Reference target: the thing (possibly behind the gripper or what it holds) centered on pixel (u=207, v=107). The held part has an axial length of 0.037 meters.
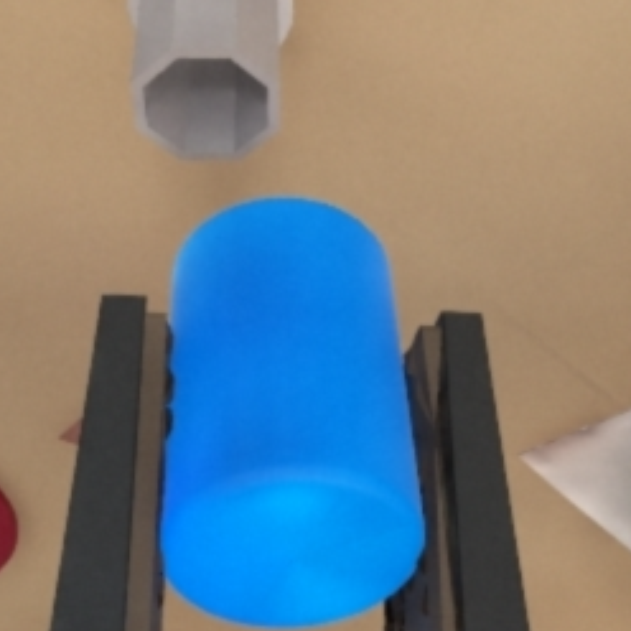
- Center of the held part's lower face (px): (282, 280)
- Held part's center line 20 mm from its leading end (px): (287, 416)
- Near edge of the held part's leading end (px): (285, 195)
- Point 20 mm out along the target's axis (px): (202, 224)
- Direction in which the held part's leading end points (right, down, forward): [-0.10, -0.68, 0.72]
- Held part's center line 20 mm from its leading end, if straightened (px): (284, 428)
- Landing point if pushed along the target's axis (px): (279, 127)

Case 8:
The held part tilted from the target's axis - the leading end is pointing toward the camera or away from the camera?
Away

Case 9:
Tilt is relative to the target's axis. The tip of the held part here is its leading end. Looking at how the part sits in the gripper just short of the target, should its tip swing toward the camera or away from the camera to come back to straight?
Its tip should swing 6° toward the camera.

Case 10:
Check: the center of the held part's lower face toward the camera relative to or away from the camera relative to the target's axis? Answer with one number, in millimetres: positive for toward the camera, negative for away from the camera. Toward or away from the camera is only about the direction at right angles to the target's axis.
-2.9

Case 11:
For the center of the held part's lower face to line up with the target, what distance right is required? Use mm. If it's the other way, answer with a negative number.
-8.9
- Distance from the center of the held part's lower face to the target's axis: 9.4 mm
